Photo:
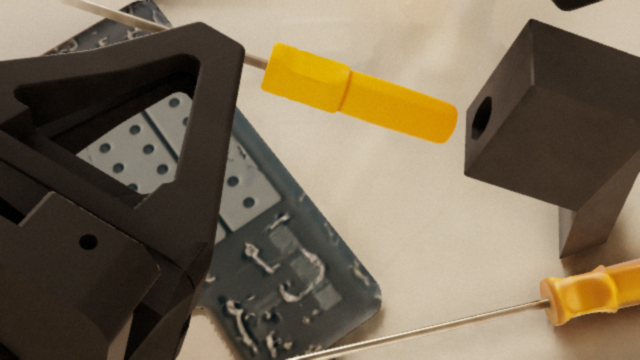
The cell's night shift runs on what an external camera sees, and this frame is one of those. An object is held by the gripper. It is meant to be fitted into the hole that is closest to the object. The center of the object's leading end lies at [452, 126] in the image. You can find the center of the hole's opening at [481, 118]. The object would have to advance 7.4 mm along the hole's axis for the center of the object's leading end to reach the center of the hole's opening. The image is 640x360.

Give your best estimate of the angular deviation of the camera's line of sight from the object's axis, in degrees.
75.3°

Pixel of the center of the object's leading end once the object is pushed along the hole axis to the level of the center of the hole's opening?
[477, 135]

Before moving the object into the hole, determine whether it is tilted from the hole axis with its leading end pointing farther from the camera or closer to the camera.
Closer

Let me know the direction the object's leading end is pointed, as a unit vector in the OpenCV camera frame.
[0.95, 0.30, 0.12]

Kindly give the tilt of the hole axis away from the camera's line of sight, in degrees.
72.0°

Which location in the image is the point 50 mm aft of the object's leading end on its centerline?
[271, 67]

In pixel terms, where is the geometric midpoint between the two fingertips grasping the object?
[220, 42]
